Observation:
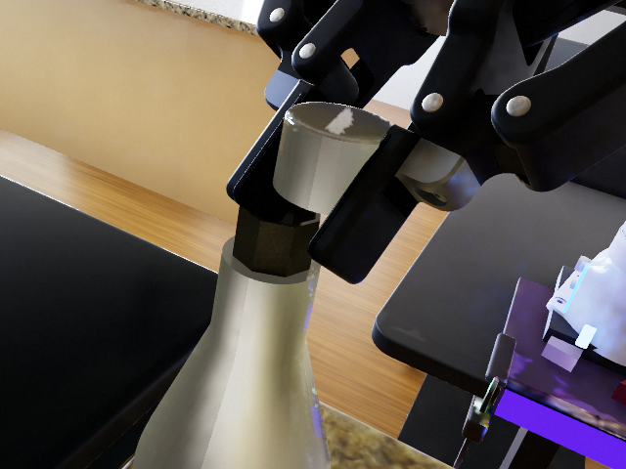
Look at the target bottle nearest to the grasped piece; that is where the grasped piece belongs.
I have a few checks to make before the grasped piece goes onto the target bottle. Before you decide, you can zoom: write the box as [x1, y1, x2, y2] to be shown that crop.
[190, 0, 510, 320]
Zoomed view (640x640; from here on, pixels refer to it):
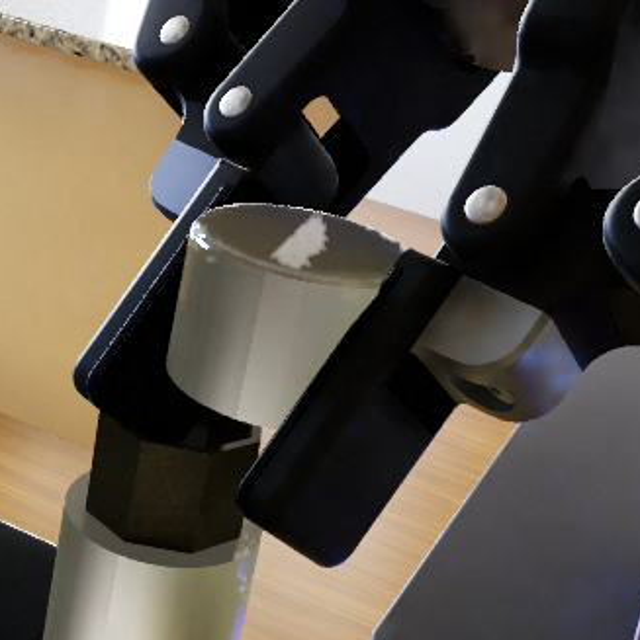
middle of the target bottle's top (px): [183, 411]
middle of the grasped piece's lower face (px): [278, 379]
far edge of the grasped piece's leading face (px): [283, 337]
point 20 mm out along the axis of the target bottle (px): [206, 283]
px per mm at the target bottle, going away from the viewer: 3.0
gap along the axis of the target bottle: 12 mm
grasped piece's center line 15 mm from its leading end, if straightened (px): [302, 274]
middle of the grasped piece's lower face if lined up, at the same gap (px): [197, 337]
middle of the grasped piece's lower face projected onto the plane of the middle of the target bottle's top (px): [261, 455]
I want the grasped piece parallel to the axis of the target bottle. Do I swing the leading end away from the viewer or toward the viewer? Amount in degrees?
toward, 0.6 deg
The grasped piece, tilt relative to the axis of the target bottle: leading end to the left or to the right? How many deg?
right, 0.4 deg
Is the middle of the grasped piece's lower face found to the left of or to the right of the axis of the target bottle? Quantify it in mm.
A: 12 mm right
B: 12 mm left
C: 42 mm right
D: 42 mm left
A
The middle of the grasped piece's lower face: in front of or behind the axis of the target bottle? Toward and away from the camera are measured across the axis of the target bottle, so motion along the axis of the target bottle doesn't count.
in front
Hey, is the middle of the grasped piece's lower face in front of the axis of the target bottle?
yes
